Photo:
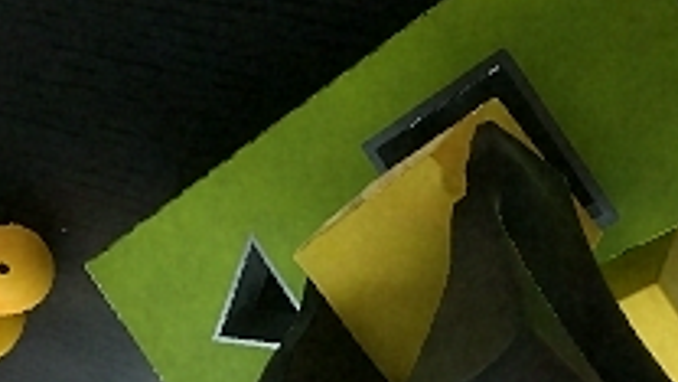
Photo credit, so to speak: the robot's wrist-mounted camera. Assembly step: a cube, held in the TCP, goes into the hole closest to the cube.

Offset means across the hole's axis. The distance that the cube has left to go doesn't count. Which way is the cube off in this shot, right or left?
It's off to the right.

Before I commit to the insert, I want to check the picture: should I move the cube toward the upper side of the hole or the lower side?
Move it toward the upper side in the picture.

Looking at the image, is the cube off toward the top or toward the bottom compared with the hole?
It's off toward the bottom of the image.

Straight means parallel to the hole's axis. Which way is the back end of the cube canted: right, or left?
It's canted right.

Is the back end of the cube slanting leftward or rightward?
It slants rightward.

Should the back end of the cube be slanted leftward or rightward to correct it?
It should be slanted leftward.

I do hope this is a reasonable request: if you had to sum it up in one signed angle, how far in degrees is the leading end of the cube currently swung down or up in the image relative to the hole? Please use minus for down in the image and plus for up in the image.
+2°

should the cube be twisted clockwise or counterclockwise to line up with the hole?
clockwise

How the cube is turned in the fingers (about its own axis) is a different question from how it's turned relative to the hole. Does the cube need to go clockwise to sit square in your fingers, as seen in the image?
No

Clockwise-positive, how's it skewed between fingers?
+2°

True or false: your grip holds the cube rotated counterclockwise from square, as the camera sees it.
False
